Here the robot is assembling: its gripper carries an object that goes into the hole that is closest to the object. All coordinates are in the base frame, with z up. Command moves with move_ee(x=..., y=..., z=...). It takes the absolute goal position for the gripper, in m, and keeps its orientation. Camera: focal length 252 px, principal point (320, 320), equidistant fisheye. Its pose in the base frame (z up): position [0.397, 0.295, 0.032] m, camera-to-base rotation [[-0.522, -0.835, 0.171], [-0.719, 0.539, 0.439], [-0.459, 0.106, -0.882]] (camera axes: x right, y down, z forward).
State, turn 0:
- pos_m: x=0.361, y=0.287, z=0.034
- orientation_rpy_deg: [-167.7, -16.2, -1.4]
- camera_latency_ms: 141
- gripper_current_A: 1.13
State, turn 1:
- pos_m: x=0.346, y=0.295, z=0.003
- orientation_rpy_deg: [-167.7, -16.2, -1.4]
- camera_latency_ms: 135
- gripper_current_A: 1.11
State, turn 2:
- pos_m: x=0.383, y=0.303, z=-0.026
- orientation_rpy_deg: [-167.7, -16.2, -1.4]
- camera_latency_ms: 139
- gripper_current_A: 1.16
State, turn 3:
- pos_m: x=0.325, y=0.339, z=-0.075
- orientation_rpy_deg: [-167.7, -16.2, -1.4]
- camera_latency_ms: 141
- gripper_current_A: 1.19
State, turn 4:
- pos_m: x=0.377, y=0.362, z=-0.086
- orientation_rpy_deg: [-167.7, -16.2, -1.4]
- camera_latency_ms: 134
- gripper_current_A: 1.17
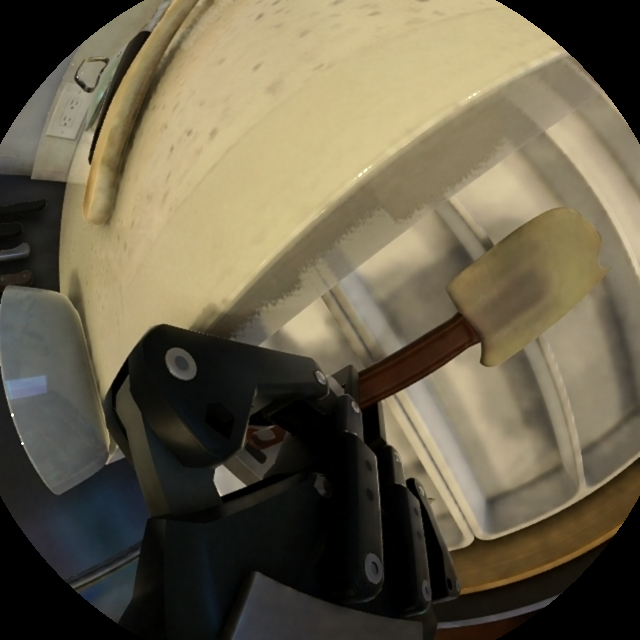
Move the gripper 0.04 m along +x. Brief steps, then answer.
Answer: Now at x=0.377, y=0.362, z=-0.086
Move by x=0.040, y=0.000, z=0.000
x: 0.377 + 0.040 = 0.417
y: 0.362 + 0.000 = 0.362
z: -0.086 + 0.000 = -0.086
Answer: move_ee(x=0.417, y=0.362, z=-0.086)

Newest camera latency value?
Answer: 134 ms

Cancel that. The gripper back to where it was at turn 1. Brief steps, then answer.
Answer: Now at x=0.377, y=0.362, z=-0.086
Move by x=-0.031, y=-0.067, z=0.089
x: 0.377 - 0.031 = 0.346
y: 0.362 - 0.067 = 0.295
z: -0.086 + 0.089 = 0.003
Answer: move_ee(x=0.346, y=0.295, z=0.003)

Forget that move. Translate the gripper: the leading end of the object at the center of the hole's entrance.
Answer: move_ee(x=0.366, y=0.370, z=-0.089)
